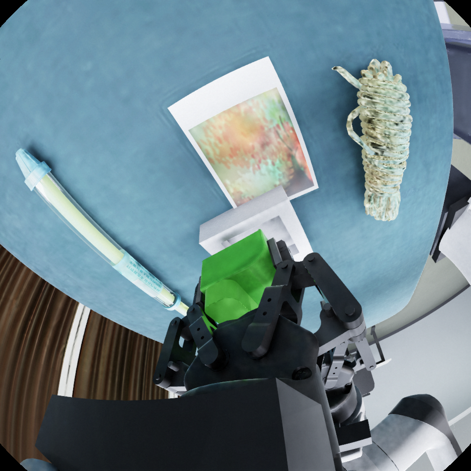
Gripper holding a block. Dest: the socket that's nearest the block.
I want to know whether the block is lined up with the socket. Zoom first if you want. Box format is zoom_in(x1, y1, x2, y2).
zoom_in(140, 170, 340, 370)
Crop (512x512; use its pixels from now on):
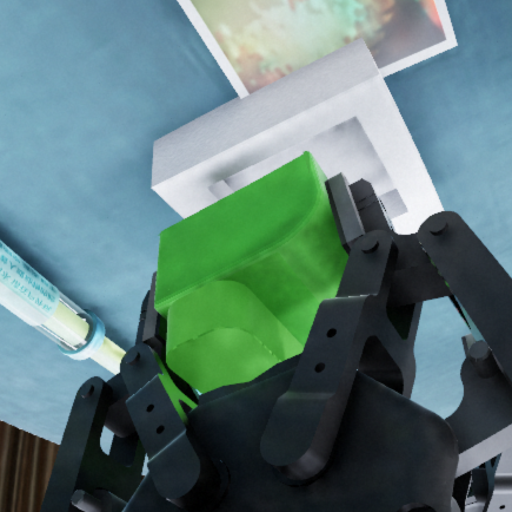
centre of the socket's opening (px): x=314, y=200
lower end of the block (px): x=275, y=248
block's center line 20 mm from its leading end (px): x=281, y=285
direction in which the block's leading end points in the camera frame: [-0.06, -0.53, 0.84]
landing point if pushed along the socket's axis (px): x=267, y=195
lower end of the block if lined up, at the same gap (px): x=326, y=253

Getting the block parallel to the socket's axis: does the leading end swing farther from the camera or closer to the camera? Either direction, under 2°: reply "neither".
closer

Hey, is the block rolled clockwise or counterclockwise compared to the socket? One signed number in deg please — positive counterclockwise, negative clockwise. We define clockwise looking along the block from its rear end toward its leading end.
1

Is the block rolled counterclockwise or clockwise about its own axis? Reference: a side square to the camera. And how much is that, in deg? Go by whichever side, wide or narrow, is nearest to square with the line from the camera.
23° counterclockwise

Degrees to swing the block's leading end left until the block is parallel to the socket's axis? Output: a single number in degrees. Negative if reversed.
-1

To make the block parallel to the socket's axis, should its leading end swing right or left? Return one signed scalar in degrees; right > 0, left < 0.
1

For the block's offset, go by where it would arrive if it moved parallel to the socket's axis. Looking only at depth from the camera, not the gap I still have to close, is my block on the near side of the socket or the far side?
It's on the near side.

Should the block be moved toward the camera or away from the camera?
away from the camera
